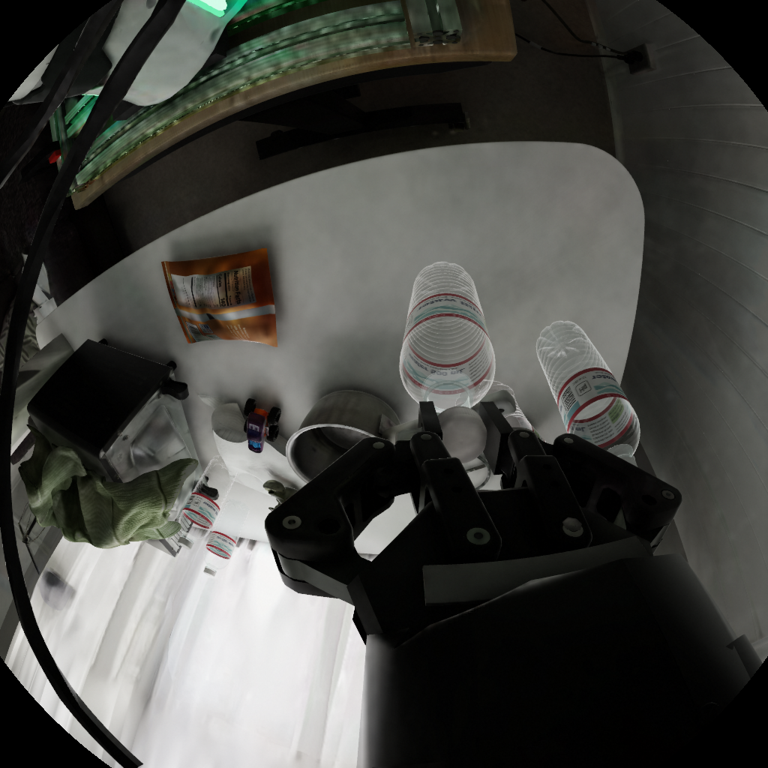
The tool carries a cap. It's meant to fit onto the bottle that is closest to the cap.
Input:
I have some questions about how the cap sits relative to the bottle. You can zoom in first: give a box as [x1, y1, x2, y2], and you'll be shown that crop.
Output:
[390, 350, 510, 470]
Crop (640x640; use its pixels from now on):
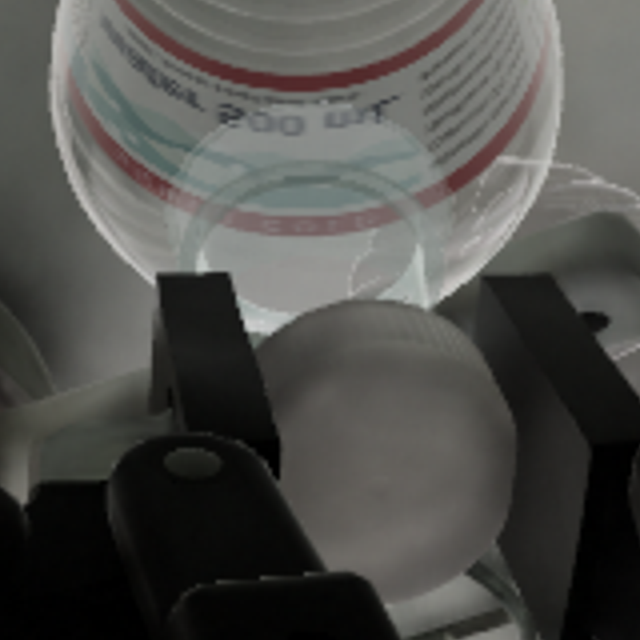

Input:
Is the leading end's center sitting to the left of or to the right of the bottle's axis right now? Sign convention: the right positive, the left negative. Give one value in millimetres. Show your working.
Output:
Leading end at (359, 432), bottle at (310, 275)
Gap along the axis ≈ 22.1 mm
Pushed straight on, it lands at (352, 280)
Its miss has a component of 41.4 px to the right
Scale that way ≈ 9.51 px/mm
Offset = 41.4 / 9.51 = 4.4 mm
Answer: 4.4

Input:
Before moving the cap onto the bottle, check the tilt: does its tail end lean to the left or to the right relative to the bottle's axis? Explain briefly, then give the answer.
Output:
Leading end at (359, 432)
10 mm back along its center line: (378, 481)
If it were straight, that would be at (361, 510)
The difference has a component of 17.0 px to the right
At about 10.98 px/mm, that's 17.0 / 10.98 = 1.5 mm
Its tail end leans asin(1.5 / 10) = 9° that way, so its leading end points to the left
Answer: right

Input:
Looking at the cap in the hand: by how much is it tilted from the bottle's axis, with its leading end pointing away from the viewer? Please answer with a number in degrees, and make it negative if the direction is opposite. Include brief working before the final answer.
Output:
Leading end at (359, 432)
10 mm back along its center line: (378, 481)
If it were straight, that would be at (361, 510)
The difference has a component of 23.0 px toward the viewer
At about 7.4 px/mm, that's 23.0 / 7.4 = 3.1 mm
Its tail end leans asin(3.1 / 10) = 18° that way, so its leading end points away from the viewer
Answer: 18

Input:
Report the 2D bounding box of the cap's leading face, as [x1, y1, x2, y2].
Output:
[215, 298, 498, 555]

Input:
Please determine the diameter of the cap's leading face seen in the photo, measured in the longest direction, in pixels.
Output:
288

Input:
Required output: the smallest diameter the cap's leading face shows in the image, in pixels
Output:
250

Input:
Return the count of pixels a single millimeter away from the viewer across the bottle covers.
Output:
7.3

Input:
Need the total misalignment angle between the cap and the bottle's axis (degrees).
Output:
20
